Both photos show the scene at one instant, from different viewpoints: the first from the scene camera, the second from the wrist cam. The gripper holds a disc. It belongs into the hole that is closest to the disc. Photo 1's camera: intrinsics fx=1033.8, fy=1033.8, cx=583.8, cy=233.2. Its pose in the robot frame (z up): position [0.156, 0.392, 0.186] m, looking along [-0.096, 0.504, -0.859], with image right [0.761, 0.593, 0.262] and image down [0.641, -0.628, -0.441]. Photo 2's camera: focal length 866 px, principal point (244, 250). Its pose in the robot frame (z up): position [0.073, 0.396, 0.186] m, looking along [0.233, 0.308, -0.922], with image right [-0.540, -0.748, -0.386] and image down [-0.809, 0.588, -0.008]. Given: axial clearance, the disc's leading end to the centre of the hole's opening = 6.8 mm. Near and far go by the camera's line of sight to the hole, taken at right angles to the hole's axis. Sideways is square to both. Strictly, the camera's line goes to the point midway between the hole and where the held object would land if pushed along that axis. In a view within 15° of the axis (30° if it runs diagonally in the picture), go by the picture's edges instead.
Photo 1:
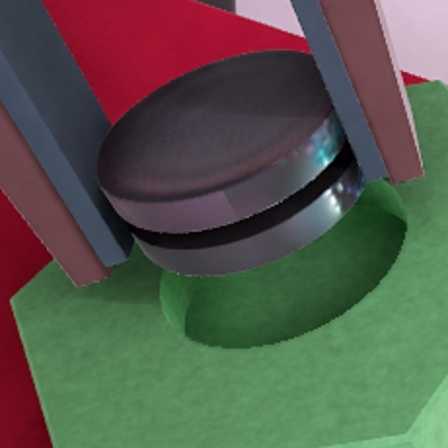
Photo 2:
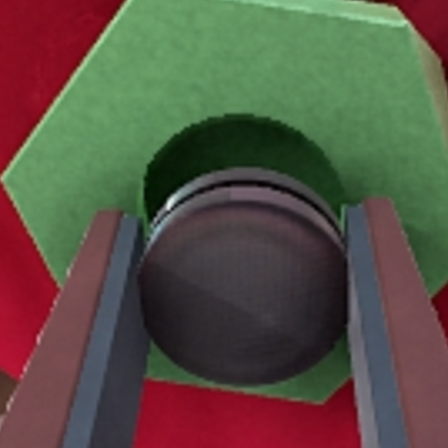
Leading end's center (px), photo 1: (257, 193)
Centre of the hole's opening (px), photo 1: (283, 249)
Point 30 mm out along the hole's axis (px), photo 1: (189, 73)
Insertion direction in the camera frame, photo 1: [0.18, 0.71, 0.68]
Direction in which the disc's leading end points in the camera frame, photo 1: [0.20, 0.73, 0.65]
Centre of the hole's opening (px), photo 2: (241, 216)
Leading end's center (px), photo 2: (246, 260)
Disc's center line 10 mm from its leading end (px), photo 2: (244, 289)
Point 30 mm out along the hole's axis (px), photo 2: (231, 299)
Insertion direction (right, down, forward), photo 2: [0.04, -0.42, 0.91]
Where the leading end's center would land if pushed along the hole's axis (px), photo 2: (248, 243)
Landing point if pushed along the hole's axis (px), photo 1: (276, 228)
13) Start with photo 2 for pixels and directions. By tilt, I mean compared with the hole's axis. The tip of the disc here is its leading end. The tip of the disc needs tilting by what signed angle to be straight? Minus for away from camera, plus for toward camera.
-2°
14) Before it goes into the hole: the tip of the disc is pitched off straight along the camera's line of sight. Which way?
Toward the lens
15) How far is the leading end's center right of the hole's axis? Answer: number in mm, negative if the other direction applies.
+1.7
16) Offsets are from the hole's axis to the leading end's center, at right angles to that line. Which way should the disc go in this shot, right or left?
It should go left.
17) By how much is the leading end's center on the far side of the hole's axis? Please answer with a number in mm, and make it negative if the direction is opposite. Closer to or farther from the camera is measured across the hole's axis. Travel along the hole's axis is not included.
+4.9
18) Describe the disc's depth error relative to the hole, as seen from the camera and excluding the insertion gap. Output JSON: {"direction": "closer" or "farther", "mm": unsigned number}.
{"direction": "farther", "mm": 4.9}
